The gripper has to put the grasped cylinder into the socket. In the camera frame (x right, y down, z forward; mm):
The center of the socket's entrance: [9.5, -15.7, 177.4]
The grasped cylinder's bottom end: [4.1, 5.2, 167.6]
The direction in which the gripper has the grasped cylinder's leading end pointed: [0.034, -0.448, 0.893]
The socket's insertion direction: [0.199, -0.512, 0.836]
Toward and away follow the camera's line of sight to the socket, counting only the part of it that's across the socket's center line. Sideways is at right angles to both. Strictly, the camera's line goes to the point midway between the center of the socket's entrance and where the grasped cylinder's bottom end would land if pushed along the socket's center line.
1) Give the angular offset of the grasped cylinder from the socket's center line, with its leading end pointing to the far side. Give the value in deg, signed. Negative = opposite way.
7
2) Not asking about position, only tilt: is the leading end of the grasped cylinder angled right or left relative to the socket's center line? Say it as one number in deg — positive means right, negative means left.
-8
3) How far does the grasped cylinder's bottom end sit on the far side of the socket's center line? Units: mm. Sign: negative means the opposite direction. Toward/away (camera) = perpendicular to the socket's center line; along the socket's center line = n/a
13
